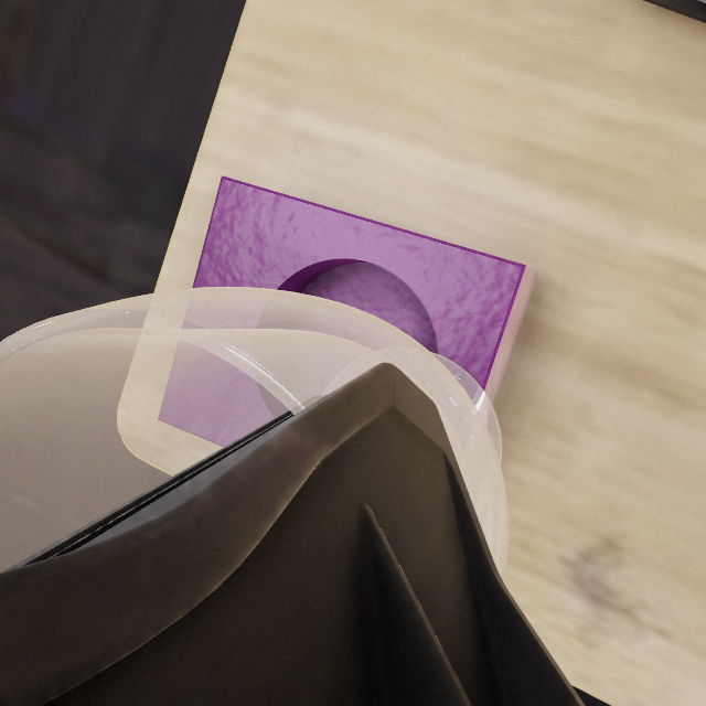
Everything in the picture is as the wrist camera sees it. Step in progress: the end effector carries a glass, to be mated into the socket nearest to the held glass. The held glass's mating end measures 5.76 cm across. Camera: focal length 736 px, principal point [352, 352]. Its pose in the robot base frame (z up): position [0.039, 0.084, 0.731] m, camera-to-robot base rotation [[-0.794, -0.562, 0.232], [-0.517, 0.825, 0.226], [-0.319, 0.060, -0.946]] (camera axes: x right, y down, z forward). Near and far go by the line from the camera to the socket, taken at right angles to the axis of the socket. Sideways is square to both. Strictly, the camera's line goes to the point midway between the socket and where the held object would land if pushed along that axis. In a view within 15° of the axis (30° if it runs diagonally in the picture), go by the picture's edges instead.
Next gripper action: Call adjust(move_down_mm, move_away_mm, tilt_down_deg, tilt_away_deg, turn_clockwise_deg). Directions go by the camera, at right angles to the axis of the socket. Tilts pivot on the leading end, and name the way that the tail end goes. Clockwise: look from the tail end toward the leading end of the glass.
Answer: adjust(-31.4, 8.9, 1, -1, 0)

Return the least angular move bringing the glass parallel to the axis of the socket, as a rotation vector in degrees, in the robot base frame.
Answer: [0, -1, 0]

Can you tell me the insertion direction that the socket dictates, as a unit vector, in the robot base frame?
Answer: [0.00, 0.00, -1.00]

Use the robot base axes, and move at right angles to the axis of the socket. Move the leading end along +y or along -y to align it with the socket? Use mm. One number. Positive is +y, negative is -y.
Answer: -9.9

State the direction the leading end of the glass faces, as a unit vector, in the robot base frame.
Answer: [-0.02, 0.00, -1.00]

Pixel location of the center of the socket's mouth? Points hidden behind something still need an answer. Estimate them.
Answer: [341, 357]

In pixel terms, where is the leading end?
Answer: [405, 443]

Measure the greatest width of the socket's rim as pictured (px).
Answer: 196

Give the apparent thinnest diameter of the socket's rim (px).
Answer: 184

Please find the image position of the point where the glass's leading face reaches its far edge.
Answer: [323, 475]

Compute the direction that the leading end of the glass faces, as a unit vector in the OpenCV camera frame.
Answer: [0.34, -0.05, 0.94]

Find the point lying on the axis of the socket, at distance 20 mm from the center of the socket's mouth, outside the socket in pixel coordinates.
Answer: [317, 361]

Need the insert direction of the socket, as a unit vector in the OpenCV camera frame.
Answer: [0.32, -0.06, 0.95]

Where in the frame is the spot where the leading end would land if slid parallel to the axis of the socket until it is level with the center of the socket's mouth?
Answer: [406, 442]
